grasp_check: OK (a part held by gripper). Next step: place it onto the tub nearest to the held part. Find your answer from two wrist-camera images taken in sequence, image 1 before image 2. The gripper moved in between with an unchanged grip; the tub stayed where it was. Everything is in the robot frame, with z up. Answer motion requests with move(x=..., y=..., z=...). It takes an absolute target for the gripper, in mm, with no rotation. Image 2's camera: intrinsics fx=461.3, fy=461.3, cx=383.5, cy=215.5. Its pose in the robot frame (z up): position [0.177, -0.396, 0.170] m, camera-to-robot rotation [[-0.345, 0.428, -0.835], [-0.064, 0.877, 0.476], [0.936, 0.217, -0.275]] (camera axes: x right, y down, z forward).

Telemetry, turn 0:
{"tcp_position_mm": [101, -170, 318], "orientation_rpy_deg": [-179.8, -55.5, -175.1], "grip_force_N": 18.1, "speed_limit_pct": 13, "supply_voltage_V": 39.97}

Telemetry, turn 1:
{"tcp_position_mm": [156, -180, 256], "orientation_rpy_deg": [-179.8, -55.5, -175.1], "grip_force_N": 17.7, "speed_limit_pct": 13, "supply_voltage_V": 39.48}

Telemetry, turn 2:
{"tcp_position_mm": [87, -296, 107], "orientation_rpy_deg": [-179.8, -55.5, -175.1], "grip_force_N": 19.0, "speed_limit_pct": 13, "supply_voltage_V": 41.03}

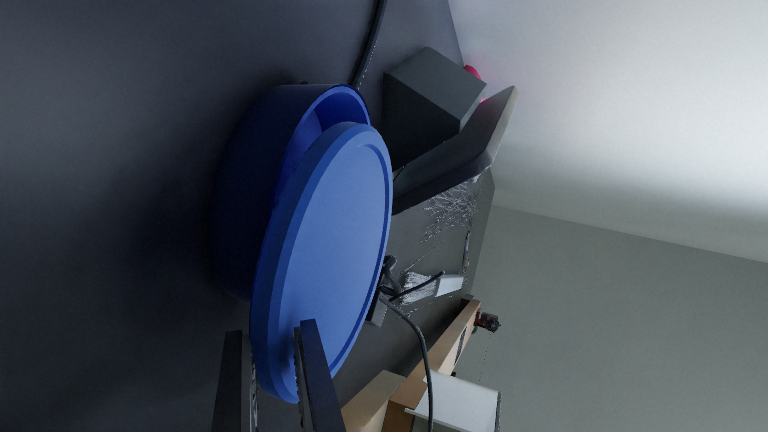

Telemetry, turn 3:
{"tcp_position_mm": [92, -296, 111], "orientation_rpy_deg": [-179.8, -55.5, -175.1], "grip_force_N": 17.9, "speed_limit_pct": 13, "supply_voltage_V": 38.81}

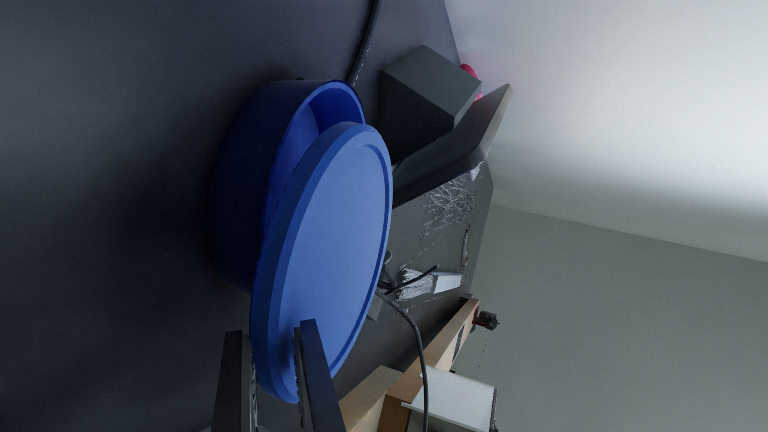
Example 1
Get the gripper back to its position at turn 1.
move(x=156, y=-180, z=256)
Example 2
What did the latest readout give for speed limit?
13%
